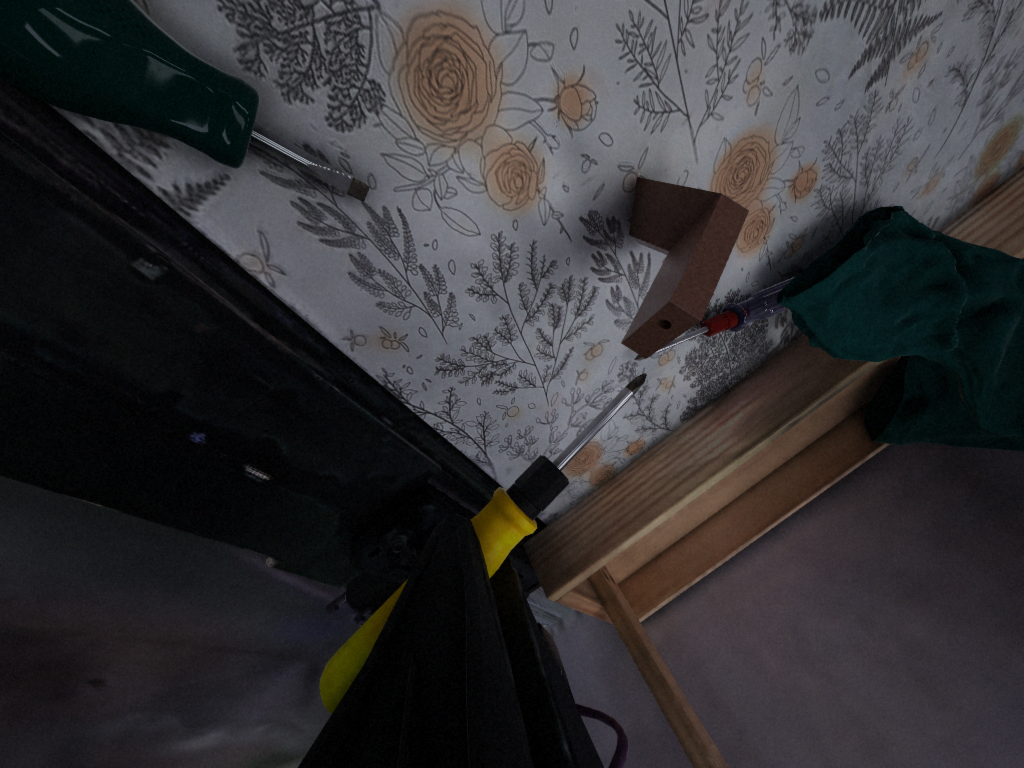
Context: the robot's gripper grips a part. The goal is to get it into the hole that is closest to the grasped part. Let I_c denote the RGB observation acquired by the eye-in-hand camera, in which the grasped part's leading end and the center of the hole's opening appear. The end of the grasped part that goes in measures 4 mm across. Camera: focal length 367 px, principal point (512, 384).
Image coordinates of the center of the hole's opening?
(664, 324)
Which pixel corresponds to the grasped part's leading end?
(645, 374)
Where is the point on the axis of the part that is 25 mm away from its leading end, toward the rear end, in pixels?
(597, 424)
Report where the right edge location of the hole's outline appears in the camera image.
(671, 326)
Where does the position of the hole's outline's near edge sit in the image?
(666, 320)
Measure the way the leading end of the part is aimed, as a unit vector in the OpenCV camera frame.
[0.71, -0.70, 0.11]
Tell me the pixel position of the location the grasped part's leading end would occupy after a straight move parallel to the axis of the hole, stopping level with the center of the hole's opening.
(666, 329)
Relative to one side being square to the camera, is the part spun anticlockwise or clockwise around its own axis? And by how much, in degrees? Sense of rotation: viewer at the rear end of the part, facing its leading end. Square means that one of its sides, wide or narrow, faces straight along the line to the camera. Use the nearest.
Can't tell exactly from this view: somewhere between 29° clockwise and 4° anticlockwise. A closer look or another angle would help.
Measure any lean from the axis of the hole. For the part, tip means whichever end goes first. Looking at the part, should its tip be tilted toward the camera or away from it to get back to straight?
away
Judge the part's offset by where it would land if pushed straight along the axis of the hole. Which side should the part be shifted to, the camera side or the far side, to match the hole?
The camera side, 2 mm.
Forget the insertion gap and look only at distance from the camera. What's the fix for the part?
Move it toward the camera.
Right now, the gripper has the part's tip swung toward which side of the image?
Right
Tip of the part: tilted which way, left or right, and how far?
17° to the right
